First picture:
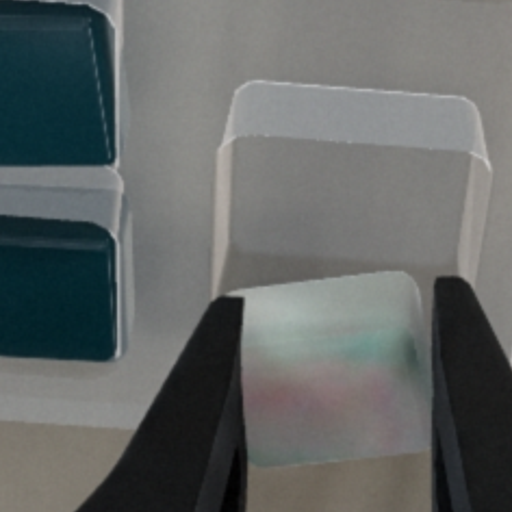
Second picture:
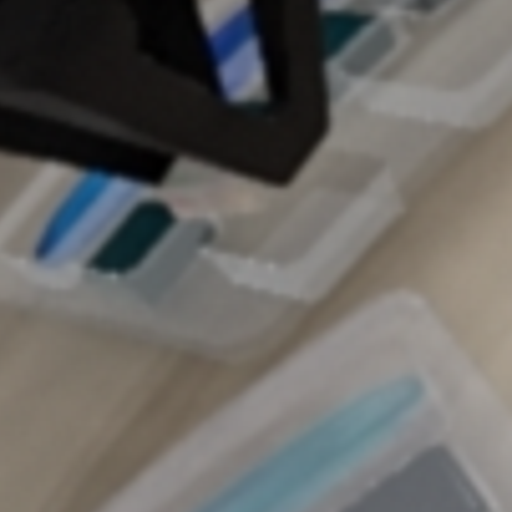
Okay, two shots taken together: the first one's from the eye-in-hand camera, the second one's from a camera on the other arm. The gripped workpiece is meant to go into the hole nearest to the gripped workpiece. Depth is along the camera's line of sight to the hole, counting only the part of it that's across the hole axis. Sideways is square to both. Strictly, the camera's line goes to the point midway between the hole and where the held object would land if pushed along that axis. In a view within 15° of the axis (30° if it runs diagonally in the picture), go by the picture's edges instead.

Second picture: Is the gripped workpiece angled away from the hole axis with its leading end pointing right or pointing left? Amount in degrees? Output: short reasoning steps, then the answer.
Leading end at [246, 180]
10 mm back along its center line: [222, 146]
If it were straight, that would be at [222, 145]
The difference has a component of 0.0 px left
At about 6.13 px/mm, that's 0.0 / 6.13 = 0.0 mm
Its rear end leans asin(0.0 / 10) = 0° that way
Answer: 0 degrees
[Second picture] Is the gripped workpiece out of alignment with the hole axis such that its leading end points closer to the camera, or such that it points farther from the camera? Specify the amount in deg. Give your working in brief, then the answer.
If it were straight, the gripped workpiece would be seen about 57° from end-on
It's seen about 56° from end-on
Its rear end leans 57 - 56 = 1° closer to the camera, so its leading end points farther from the camera
Answer: 1 degree farther
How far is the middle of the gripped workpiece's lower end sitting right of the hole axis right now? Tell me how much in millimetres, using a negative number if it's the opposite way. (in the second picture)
-4.0
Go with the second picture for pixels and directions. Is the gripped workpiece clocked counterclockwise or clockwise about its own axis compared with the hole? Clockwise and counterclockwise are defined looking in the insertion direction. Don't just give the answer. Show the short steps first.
Across its leading end, its midline runs from [220, 219] to [271, 143]
Matched to the hole, that would run from [211, 218] to [281, 143]
So it's rolled about 15° counterclockwise
Answer: Counterclockwise
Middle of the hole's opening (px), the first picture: [347, 245]
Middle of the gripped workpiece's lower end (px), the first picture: [329, 337]
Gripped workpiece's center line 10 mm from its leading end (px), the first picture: [327, 406]
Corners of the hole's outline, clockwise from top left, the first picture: [217, 134], [498, 156], [464, 346], [208, 327]
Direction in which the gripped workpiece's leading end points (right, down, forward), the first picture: [0.01, -0.61, 0.79]
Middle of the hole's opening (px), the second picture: [289, 202]
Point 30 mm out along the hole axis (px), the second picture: [218, 97]
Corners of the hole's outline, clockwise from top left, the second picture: [289, 141], [392, 160], [291, 269], [191, 246]
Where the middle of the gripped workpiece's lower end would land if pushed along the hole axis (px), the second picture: [271, 216]
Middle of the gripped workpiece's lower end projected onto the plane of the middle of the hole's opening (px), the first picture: [332, 270]
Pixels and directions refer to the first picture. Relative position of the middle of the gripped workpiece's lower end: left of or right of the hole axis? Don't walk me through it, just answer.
Left
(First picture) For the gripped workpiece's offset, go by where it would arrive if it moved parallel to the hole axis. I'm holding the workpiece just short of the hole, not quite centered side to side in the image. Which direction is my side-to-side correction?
Rightward.
